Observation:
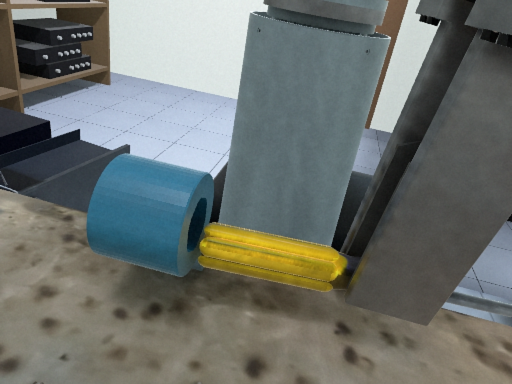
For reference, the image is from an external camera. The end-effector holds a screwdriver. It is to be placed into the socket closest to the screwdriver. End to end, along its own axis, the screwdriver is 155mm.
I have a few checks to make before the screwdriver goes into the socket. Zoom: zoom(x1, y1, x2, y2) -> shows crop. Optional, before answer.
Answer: zoom(110, 120, 340, 350)
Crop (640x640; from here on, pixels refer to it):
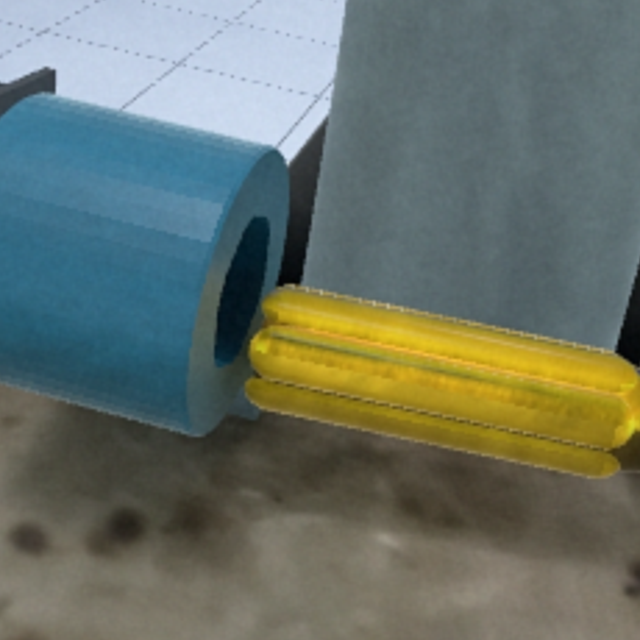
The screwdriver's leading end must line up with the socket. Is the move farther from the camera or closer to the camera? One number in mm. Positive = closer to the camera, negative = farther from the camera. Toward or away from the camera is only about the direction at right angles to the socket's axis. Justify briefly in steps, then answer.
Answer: Leading end at (257, 341), socket at (243, 291)
Gap along the axis ≈ 1.5 mm
Pushed straight in, it lands at (246, 338)
Its miss has a component of 15.4 px farther from the camera
Scale that way ≈ 1.78 px/mm
Offset = 15.4 / 1.78 = 8.7 mm
Answer: 8.7
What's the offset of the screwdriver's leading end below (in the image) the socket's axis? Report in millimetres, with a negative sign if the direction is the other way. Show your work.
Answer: Leading end at (257, 341), socket at (243, 291)
Gap along the axis ≈ 1.5 mm
Pushed straight in, it lands at (246, 338)
Its miss has a component of 45.1 px down in the image
Scale that way ≈ 7.83 px/mm
Offset = 45.1 / 7.83 = 5.8 mm
Answer: 5.8
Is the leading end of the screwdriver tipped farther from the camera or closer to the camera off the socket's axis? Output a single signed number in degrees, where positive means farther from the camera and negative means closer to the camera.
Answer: -6
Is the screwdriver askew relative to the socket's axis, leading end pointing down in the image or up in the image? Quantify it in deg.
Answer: 2° down
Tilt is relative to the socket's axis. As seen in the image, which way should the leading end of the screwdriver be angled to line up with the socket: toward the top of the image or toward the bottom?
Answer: top
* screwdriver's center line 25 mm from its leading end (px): (442, 380)
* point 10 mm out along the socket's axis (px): (319, 310)
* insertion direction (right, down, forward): [-0.97, -0.23, 0.11]
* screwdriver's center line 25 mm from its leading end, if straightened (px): (440, 388)
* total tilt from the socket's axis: 7°
